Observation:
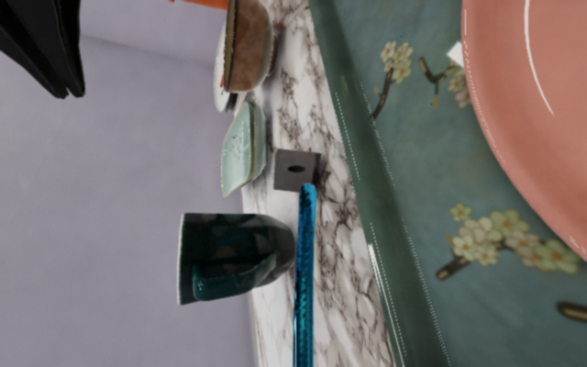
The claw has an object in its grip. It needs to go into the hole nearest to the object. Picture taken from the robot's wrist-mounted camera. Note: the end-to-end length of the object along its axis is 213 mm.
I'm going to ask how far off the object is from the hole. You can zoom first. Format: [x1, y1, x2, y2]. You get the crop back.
[250, 140, 350, 240]
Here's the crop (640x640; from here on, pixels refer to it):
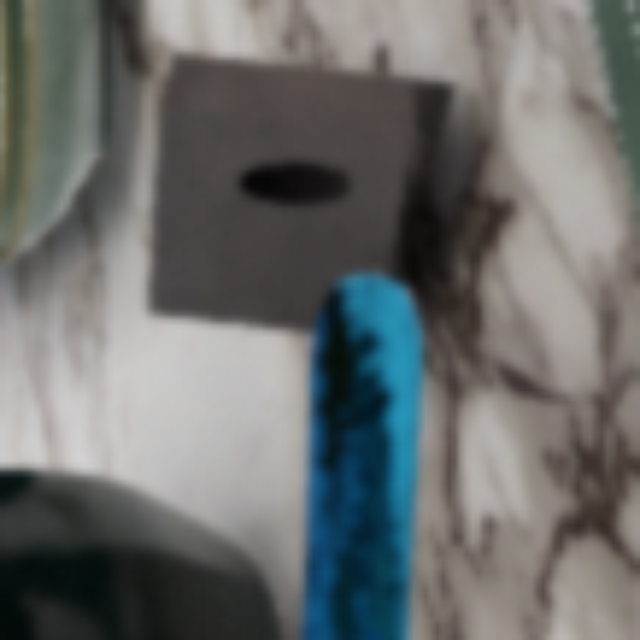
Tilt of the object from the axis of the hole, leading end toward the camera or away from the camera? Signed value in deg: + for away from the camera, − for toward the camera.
-9
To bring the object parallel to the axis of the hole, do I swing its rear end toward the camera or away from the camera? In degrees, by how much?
toward, 9°
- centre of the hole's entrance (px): (295, 183)
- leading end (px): (369, 277)
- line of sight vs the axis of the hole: 28°
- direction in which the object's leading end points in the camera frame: [0.06, -0.65, 0.76]
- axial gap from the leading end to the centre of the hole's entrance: 24 mm
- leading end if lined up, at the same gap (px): (284, 281)
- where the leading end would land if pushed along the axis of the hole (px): (370, 180)
